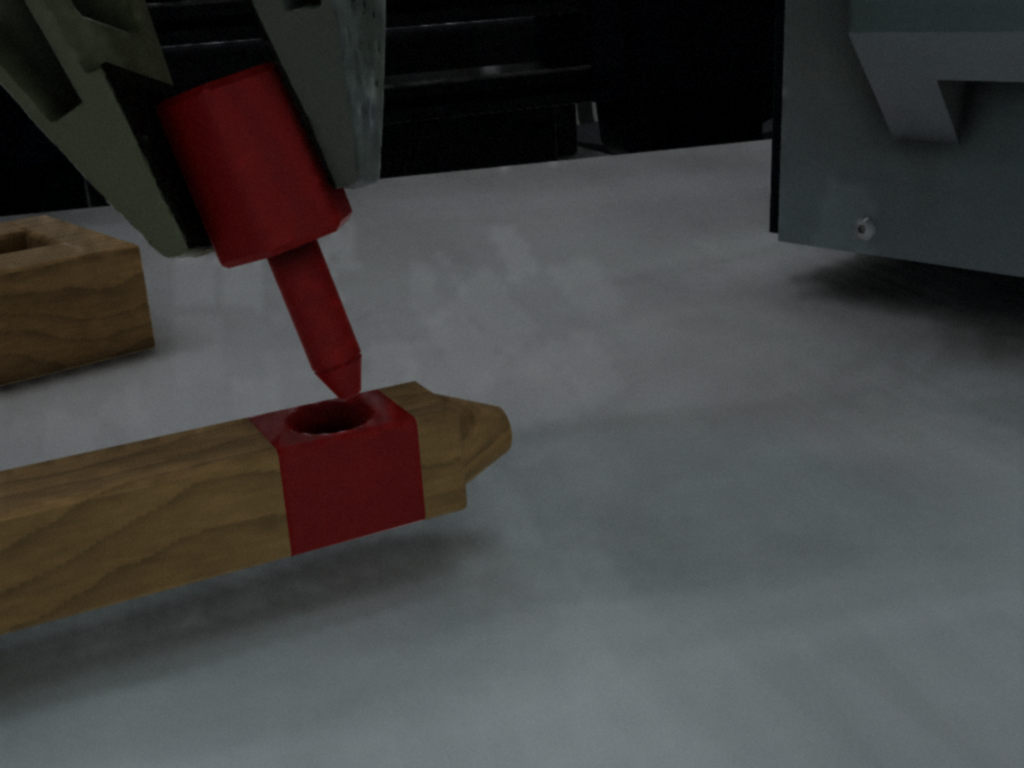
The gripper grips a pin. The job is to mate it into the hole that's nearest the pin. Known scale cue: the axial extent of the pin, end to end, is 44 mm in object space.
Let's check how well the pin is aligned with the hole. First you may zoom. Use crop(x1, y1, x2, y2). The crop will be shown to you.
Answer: crop(140, 200, 530, 590)
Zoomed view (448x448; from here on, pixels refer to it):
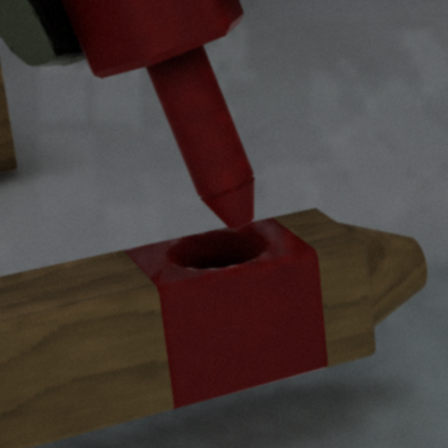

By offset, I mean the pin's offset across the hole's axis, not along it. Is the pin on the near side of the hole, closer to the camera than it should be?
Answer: Yes

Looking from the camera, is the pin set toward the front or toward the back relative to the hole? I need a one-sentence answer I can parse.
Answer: It is set toward the front.

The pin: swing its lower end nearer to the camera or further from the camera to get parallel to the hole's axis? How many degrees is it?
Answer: further, 6°

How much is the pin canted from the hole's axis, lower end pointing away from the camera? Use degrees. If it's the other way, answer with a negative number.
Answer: -6

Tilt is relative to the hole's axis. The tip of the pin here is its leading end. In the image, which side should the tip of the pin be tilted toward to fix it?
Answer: Left

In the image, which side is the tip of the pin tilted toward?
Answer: Right

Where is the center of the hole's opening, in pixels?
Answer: (217, 249)

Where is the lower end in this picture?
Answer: (242, 224)

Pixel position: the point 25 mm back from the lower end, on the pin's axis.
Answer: (162, 25)

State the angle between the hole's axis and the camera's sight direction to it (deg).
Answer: 70°

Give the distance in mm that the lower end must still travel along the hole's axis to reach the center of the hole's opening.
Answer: 5.0 mm

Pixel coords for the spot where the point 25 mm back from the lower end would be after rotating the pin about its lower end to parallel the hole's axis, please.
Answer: (218, 15)

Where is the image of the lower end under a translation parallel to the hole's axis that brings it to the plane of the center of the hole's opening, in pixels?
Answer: (246, 264)
